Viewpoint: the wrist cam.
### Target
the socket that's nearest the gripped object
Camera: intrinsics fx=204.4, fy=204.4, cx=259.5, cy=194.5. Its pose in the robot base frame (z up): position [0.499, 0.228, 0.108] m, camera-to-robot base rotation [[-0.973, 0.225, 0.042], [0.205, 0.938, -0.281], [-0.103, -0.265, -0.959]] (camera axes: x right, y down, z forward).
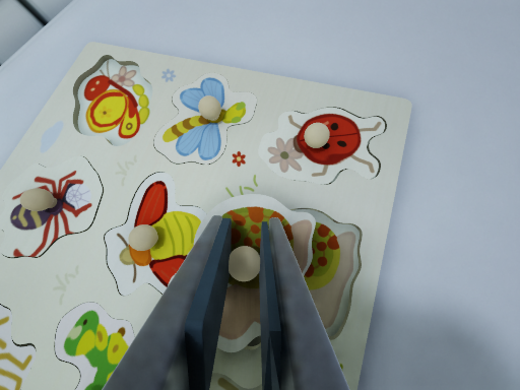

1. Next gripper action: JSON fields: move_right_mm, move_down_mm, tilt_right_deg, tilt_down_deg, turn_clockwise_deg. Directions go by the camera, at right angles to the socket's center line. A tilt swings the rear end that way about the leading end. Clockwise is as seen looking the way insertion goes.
{"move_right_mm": 23.0, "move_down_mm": 3.5, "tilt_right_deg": -9, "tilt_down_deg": -7, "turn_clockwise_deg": 0}
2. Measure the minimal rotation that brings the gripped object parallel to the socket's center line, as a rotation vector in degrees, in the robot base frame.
[8, 7, 0]
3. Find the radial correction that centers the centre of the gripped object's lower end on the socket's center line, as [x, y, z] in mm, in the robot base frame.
[-21.8, 8.2, 0.0]
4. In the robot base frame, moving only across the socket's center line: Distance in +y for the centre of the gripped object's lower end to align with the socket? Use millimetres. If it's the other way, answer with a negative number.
8.2
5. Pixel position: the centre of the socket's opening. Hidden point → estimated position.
[295, 280]
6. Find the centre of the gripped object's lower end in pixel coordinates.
[240, 274]
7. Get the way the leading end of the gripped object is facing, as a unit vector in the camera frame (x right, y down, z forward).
[-0.05, 0.15, 0.99]
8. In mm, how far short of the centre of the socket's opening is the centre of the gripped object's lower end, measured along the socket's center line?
Can't tell exactly from nearly end-on: roughly 8 to 20 mm. A side view would settle it.
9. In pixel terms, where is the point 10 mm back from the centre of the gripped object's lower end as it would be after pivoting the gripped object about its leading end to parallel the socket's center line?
[235, 277]
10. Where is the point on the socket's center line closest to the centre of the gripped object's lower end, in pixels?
[297, 284]
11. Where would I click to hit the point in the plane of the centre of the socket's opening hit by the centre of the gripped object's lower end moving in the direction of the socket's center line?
[245, 271]
